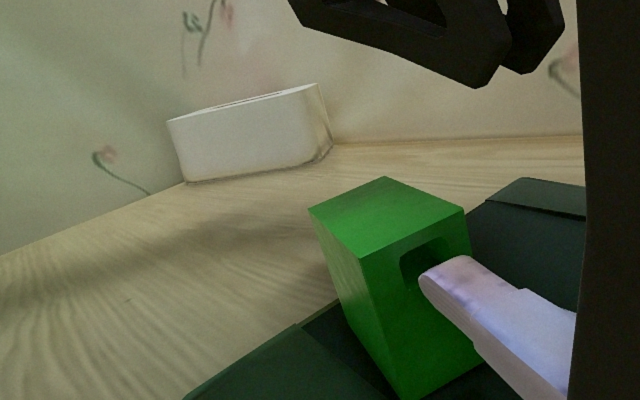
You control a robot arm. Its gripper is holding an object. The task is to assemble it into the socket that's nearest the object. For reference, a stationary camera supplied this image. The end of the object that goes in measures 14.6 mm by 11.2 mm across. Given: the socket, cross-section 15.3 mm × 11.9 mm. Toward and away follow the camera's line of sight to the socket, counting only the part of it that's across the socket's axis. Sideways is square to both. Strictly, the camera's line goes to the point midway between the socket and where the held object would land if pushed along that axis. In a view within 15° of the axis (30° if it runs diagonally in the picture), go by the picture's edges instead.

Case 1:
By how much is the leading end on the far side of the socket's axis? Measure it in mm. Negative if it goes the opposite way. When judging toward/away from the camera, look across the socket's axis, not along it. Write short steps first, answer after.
Leading end at (440, 272), socket at (426, 263)
Gap along the axis ≈ 5.4 mm
Pushed straight in, it lands at (427, 264)
Its miss has a component of 1.7 px away from the camera
Scale that way ≈ 2.91 px/mm
Offset = 1.7 / 2.91 = 0.6 mm
=> 0.6

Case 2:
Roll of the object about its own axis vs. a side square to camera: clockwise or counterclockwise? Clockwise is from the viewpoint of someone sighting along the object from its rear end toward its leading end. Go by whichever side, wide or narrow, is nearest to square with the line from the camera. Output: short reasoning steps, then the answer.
Across its leading end, its midline runs from (418, 283) to (461, 262)
Square to the camera, that would run from (424, 292) to (456, 252)
So it's rolled about 32° clockwise
=> clockwise

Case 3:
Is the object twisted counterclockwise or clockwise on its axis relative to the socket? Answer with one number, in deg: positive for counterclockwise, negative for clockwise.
-1

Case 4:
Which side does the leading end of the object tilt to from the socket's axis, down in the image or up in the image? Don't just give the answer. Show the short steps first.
Leading end at (440, 272)
30 mm back along its center line: (537, 348)
If it were straight, that would be at (540, 343)
The difference has a component of 6.1 px down in the image
At about 5.48 px/mm, that's 6.1 / 5.48 = 1.1 mm
Its rear end leans asin(1.1 / 30) = 2° that way, so its leading end points up in the image
=> up
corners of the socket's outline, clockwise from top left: (396, 256), (445, 232), (453, 269), (407, 293)
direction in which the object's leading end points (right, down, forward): [-0.30, -0.28, 0.91]
